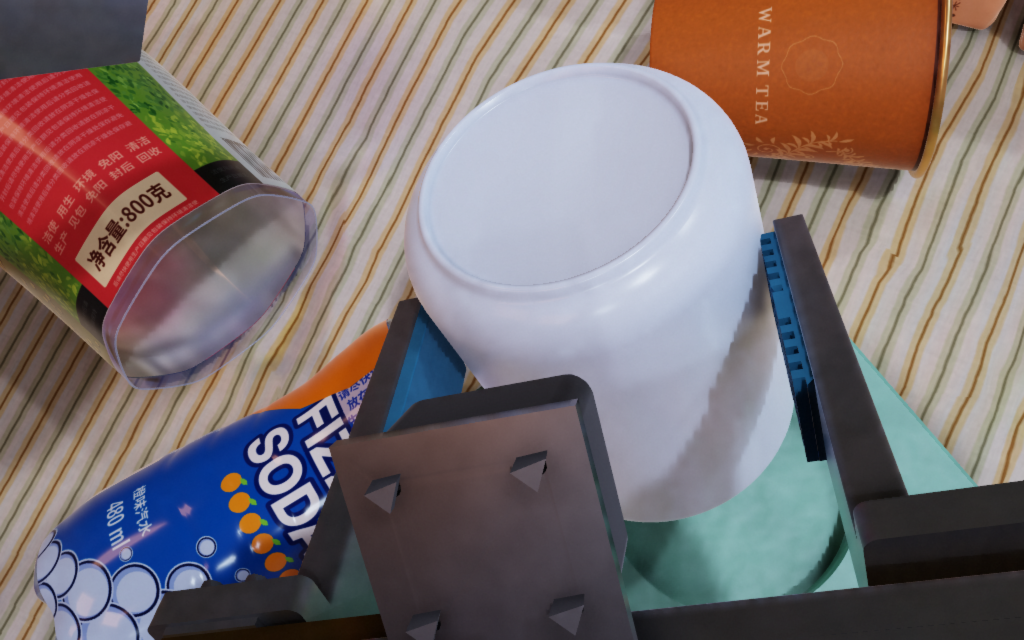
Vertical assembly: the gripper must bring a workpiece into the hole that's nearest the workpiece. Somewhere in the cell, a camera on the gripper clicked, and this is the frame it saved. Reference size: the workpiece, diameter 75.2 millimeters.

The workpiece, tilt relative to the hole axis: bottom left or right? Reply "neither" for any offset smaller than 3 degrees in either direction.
right
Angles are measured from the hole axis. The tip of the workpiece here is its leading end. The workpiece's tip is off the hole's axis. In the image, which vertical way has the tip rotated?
Down
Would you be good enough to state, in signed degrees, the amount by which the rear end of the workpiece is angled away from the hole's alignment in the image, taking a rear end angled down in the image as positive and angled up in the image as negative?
-16.1°
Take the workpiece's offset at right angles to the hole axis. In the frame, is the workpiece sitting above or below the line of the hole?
Above
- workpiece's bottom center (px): [655, 394]
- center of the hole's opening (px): [728, 484]
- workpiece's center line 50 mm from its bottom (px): [612, 299]
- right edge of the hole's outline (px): [859, 482]
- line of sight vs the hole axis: 8.3 degrees
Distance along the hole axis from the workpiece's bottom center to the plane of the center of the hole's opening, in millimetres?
Can't tell exactly from nearly end-on: about 27 to 56 mm. A look from the side would settle it.
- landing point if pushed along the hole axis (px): [653, 416]
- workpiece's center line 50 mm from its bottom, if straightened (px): [660, 351]
